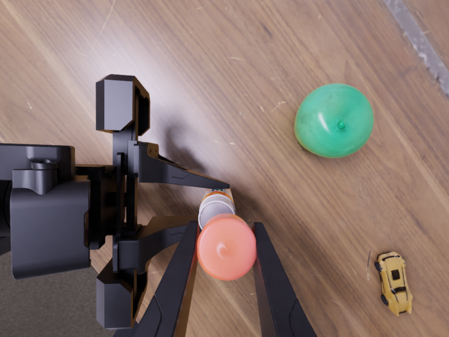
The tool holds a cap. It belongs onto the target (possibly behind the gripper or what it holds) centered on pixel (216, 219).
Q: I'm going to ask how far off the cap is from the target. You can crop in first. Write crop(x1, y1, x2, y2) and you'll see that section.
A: crop(170, 170, 300, 300)
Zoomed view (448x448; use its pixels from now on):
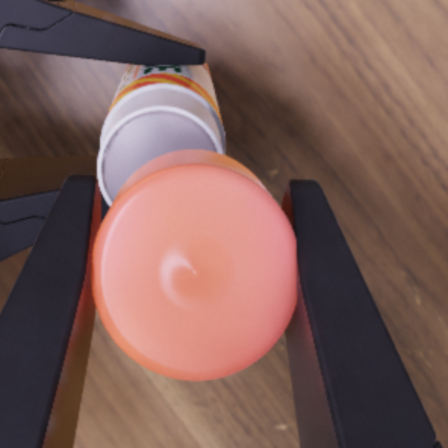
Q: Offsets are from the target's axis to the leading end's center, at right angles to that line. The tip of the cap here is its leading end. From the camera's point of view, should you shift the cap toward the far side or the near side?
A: The near side
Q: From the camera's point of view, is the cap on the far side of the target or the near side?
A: The far side
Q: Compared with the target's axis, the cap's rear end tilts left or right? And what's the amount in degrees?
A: 0°
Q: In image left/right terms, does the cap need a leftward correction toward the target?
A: Yes
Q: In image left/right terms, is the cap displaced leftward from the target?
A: No
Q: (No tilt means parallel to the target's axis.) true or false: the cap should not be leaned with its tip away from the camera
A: true
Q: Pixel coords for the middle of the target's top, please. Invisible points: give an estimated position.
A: [161, 169]
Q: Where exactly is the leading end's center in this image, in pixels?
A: [193, 237]
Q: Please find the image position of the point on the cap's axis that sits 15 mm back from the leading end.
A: [194, 256]
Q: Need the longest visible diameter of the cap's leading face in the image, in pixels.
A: 179
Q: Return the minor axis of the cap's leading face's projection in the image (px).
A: 173
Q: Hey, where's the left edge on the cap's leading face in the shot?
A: [105, 237]
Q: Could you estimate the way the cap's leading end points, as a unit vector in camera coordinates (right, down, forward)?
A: [-0.01, 0.12, 0.99]
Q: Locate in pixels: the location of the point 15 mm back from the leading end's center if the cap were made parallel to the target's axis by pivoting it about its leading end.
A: [195, 278]
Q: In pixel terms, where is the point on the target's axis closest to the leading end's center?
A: [158, 220]
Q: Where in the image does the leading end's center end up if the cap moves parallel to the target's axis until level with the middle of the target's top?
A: [189, 183]
